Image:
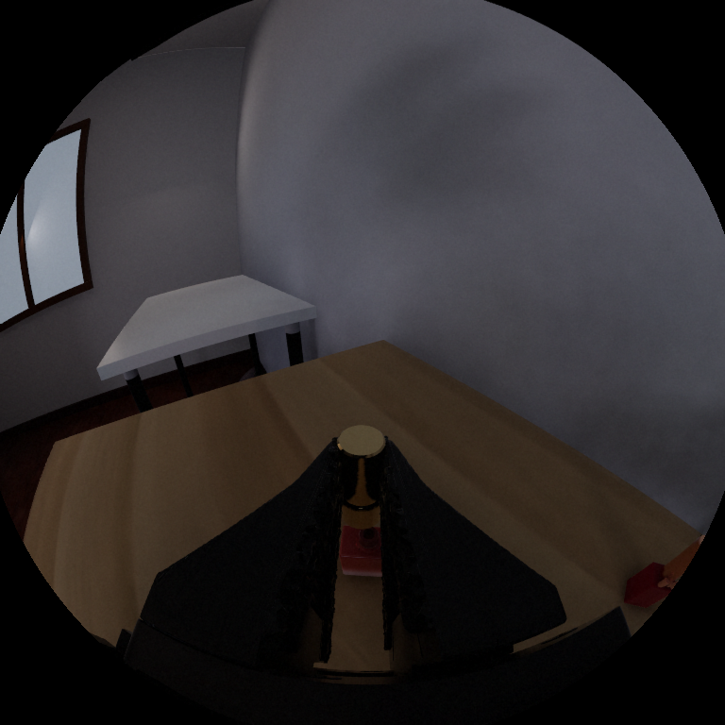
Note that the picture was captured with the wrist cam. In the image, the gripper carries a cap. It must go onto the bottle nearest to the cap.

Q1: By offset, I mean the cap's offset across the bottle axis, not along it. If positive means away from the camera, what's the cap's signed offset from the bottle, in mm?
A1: -6 mm
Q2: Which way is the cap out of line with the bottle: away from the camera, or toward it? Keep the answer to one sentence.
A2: It is out of line toward the camera.
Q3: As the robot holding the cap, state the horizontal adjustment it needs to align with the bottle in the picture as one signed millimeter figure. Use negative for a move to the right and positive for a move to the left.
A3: -3 mm
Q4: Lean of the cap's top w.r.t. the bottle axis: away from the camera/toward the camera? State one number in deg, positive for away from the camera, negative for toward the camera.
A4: 1.2
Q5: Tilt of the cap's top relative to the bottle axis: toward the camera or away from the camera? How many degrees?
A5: away, 1.2 degrees
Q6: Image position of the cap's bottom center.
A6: (361,511)
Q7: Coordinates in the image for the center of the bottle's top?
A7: (368,534)
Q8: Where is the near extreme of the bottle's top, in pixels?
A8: (368,542)
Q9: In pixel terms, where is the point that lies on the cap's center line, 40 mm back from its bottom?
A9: (361,447)
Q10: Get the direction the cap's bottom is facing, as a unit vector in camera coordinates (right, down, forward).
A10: [0.00, 0.89, 0.45]
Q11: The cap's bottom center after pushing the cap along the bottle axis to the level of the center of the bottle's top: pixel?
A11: (362,542)
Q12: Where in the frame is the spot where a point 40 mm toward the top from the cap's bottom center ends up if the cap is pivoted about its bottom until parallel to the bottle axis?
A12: (361,449)
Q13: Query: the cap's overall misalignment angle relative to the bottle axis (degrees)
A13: 1.2 degrees
